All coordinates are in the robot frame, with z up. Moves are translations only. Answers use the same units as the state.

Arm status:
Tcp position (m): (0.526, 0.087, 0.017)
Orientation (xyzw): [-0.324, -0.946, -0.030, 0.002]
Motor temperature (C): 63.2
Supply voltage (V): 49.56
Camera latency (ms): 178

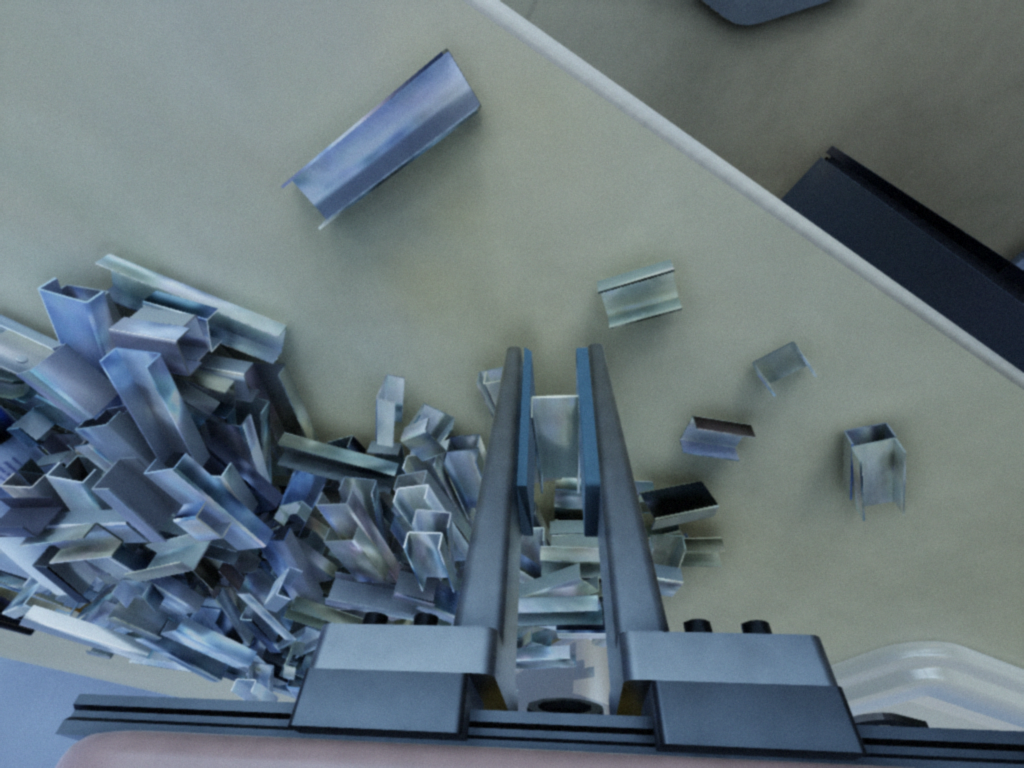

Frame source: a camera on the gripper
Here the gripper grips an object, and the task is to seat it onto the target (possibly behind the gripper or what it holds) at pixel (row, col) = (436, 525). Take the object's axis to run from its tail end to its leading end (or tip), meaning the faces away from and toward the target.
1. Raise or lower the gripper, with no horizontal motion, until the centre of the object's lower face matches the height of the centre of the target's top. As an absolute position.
(0.526, 0.087, 0.006)
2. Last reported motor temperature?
63.2 C
